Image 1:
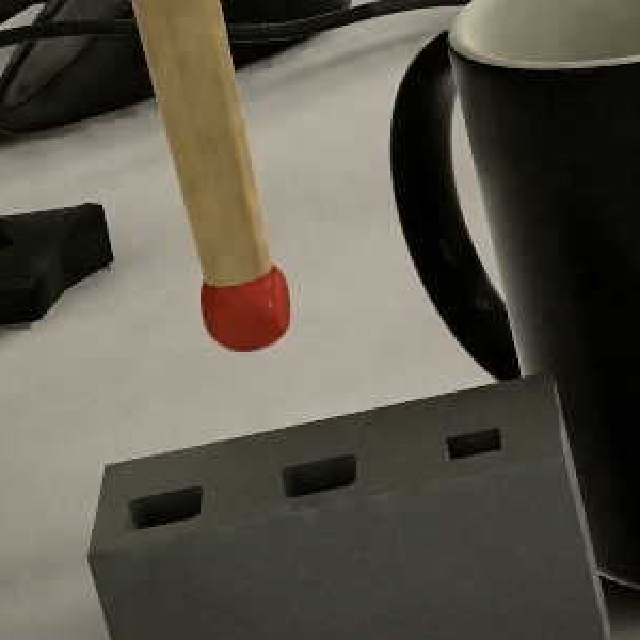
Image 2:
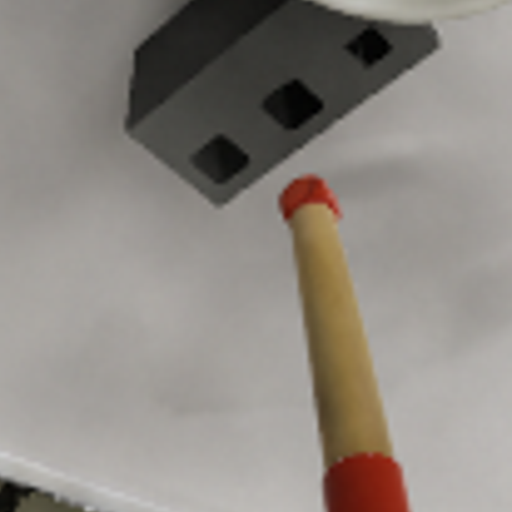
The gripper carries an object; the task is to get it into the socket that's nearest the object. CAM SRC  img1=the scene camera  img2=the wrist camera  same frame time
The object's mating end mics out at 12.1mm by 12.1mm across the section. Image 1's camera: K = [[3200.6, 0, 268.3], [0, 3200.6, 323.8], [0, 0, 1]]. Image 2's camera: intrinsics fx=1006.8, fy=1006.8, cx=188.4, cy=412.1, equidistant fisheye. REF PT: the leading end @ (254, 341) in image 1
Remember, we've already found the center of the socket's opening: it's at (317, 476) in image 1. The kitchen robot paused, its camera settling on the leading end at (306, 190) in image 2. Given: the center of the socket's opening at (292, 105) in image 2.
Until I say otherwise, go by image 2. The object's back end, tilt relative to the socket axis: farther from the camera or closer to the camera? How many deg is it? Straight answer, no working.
1.0° farther
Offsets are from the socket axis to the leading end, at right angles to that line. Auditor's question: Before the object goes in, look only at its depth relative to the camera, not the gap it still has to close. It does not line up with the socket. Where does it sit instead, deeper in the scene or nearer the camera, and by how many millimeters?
Deeper in the scene, 7.7 mm
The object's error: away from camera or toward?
Away from the camera.
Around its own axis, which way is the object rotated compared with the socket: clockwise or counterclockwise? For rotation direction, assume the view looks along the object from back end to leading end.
clockwise
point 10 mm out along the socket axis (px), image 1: (303, 421)
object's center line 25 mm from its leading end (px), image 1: (221, 196)
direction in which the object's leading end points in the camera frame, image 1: [0.20, 0.90, 0.39]
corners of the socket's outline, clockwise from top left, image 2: (257, 104), (294, 75), (326, 106), (289, 133)
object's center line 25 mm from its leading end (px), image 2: (320, 257)
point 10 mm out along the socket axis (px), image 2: (294, 125)
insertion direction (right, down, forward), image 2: [0.02, -0.76, 0.65]
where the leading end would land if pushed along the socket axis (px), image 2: (299, 128)
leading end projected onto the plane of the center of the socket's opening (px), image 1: (295, 498)
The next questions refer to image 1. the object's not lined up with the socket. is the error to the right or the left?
to the left
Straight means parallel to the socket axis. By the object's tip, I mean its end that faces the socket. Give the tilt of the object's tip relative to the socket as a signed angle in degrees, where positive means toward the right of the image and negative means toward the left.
-1.5°
